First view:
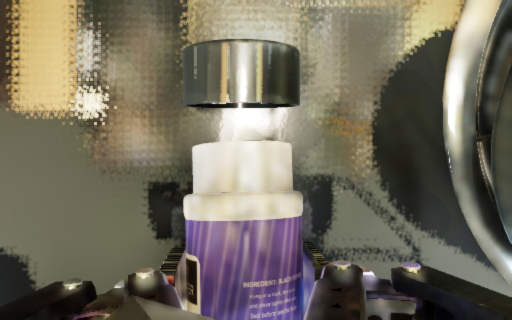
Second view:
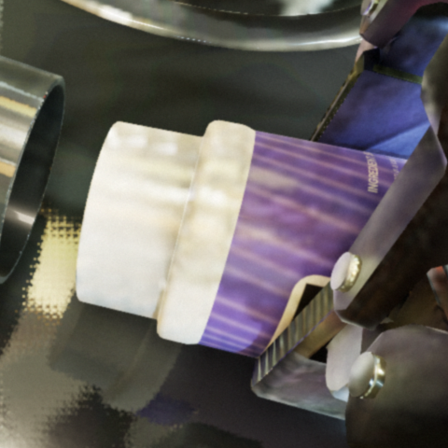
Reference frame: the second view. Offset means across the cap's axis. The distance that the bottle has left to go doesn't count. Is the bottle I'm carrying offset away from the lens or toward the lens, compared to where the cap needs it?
It's offset away from the lens.

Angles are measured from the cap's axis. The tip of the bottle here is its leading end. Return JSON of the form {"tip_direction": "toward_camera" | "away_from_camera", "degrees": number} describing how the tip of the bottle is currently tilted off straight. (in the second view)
{"tip_direction": "away_from_camera", "degrees": 7}

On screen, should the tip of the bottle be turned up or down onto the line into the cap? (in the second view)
up

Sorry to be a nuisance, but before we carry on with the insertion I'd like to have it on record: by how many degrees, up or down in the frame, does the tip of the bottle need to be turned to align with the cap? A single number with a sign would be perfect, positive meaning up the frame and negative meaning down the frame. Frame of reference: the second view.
+7°

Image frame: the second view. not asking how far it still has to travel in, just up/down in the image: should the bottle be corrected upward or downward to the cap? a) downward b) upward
b

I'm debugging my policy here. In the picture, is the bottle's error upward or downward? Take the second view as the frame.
Downward
